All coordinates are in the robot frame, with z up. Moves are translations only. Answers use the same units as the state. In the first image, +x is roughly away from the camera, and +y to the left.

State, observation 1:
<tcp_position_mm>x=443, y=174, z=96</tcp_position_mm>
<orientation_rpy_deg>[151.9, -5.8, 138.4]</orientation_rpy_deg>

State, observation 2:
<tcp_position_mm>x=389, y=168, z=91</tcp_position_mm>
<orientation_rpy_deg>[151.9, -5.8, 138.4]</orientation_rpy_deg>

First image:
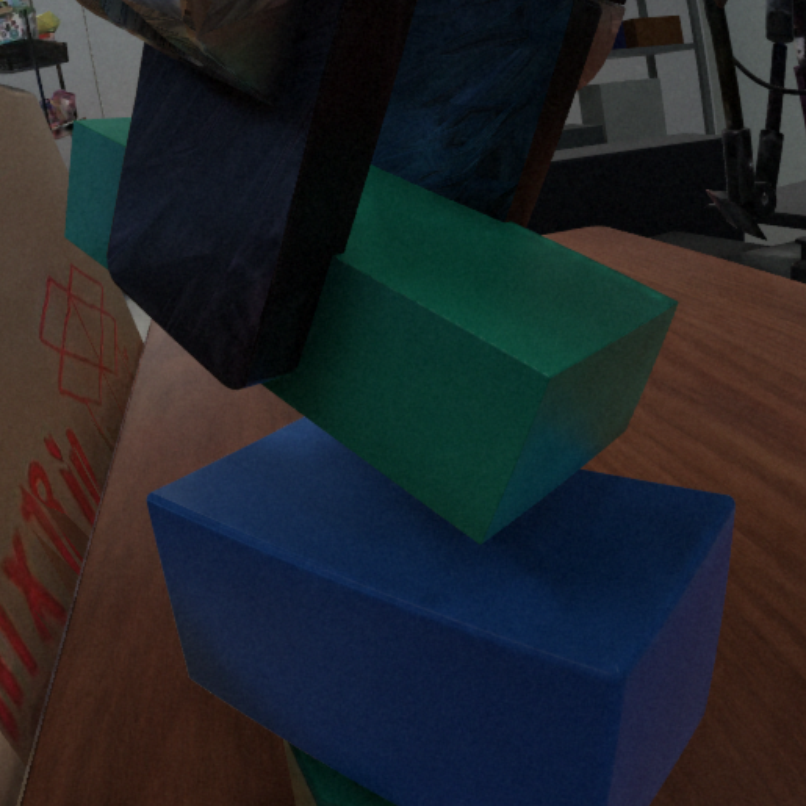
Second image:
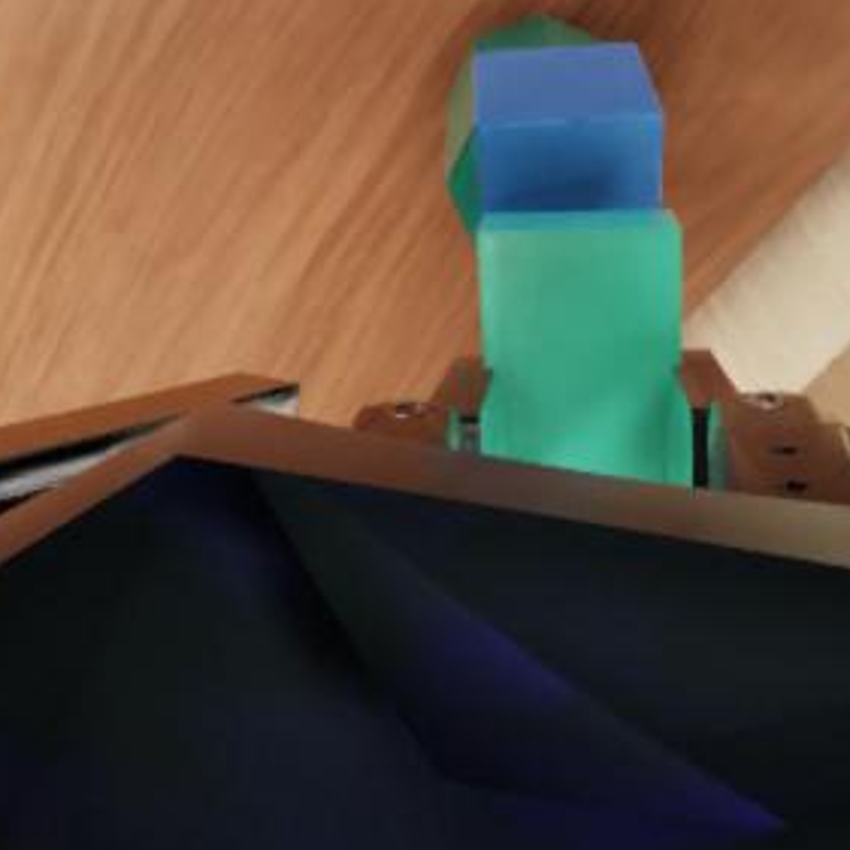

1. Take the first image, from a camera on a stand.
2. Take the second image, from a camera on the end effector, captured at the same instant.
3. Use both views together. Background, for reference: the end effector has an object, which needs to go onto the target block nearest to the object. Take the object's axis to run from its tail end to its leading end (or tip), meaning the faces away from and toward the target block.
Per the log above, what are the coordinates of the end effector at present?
x=389, y=168, z=91
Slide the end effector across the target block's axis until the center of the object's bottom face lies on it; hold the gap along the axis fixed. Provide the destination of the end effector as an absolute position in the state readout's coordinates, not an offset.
x=381, y=161, z=91
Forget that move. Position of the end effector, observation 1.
x=443, y=174, z=96
